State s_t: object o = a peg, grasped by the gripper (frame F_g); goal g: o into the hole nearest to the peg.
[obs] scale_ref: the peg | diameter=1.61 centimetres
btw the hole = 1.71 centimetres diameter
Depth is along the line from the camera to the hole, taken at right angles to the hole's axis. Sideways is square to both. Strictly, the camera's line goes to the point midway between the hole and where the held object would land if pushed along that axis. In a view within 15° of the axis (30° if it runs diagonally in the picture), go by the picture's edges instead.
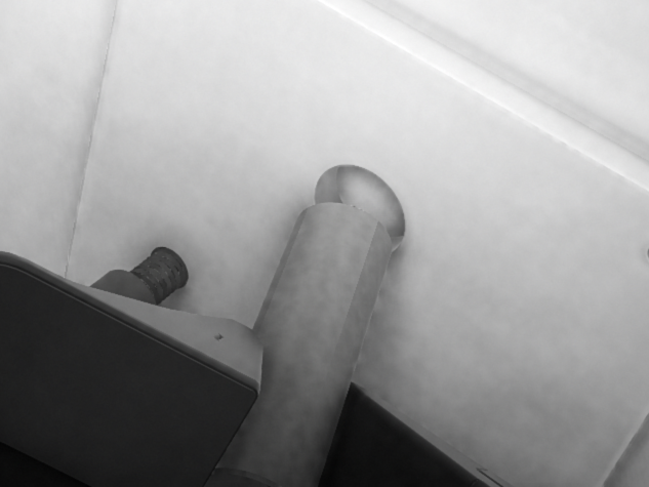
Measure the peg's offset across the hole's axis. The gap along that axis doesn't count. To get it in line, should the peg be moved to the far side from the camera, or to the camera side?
To the far side from the camera, 1.1 mm.
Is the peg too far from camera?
No
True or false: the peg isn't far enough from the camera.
True
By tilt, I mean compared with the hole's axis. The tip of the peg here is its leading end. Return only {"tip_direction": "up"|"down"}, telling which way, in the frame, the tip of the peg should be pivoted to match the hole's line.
{"tip_direction": "down"}
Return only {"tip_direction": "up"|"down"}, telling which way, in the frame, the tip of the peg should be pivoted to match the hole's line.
{"tip_direction": "down"}
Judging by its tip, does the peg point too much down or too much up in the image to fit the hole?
up
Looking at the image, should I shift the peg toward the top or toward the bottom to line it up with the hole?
Shift it toward the top of the image.
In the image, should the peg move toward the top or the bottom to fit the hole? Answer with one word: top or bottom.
top
